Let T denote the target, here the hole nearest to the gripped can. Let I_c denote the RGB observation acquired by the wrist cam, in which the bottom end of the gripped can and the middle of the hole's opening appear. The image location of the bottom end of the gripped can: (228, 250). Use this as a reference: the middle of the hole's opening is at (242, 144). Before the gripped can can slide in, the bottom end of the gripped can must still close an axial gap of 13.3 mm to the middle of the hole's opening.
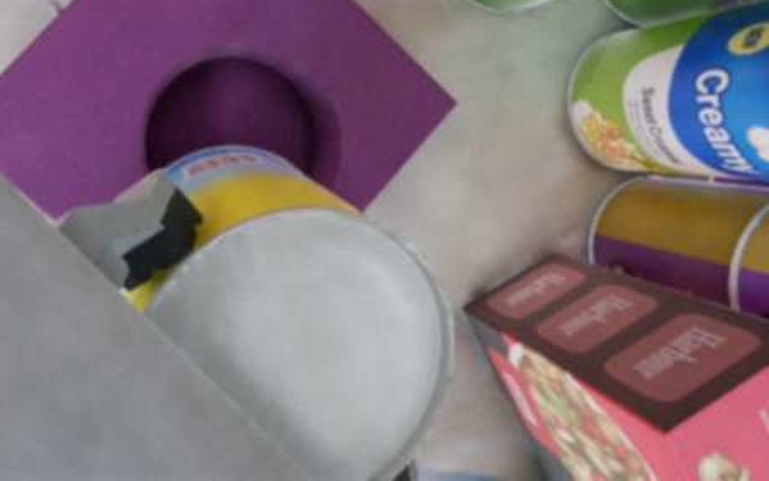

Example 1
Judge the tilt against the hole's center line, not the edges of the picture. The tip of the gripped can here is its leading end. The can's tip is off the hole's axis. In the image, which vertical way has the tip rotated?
Up

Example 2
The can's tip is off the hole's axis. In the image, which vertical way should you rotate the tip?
Down

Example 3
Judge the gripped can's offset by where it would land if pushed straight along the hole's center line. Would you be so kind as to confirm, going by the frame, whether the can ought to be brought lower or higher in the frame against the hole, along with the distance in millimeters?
Higher, 36.9 mm

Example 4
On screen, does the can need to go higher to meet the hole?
Yes

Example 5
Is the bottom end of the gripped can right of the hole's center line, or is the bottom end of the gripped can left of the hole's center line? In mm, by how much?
6.7 mm left

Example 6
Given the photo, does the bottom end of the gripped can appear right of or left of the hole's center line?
left

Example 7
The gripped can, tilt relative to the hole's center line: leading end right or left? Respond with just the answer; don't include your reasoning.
left
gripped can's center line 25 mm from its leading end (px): (244, 279)
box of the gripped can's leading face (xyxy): [118, 145, 328, 350]
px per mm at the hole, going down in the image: 2.7
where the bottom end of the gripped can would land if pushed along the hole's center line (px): (225, 243)
